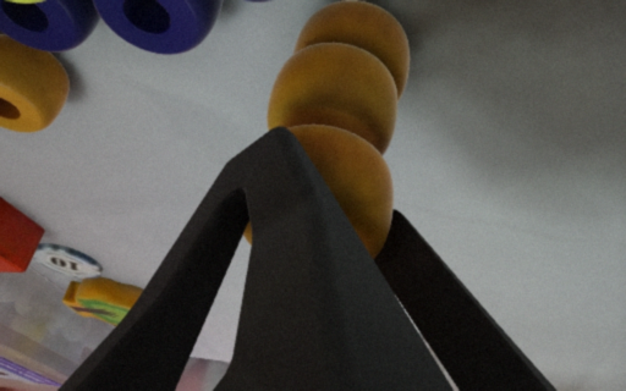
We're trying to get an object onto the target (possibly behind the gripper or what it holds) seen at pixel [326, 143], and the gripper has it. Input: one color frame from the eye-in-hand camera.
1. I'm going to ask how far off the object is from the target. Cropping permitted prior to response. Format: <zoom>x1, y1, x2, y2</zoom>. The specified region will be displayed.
<zoom>180, 20, 440, 280</zoom>
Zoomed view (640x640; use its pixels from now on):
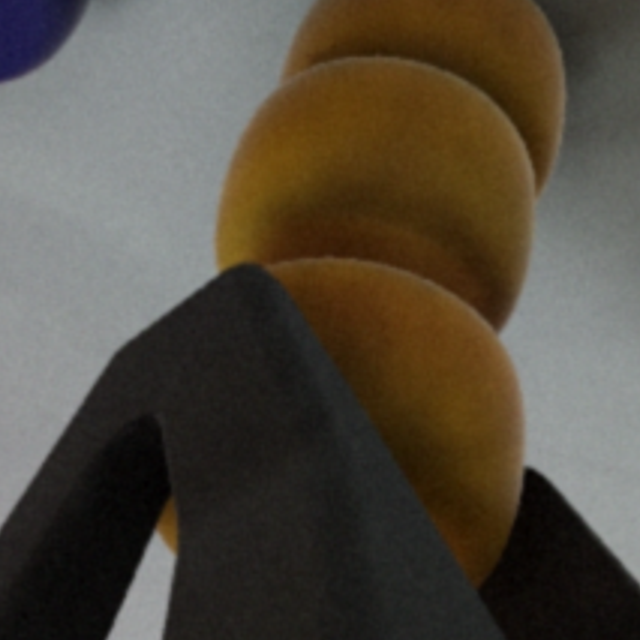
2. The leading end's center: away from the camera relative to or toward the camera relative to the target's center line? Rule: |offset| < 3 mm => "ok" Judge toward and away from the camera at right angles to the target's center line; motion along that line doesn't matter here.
toward
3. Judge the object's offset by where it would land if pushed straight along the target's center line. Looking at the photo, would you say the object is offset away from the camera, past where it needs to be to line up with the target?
No
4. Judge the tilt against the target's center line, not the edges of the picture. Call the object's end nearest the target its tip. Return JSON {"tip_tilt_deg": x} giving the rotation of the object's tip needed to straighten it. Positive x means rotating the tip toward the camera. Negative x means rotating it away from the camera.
{"tip_tilt_deg": 4}
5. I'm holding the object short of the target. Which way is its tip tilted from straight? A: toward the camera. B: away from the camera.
B
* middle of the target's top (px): (359, 305)
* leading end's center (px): (356, 356)
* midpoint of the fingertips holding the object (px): (339, 419)
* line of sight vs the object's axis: 52°
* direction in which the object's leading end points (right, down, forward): [0.18, -0.80, 0.57]
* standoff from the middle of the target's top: 9 mm
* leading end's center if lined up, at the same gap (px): (341, 391)
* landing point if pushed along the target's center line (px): (373, 268)
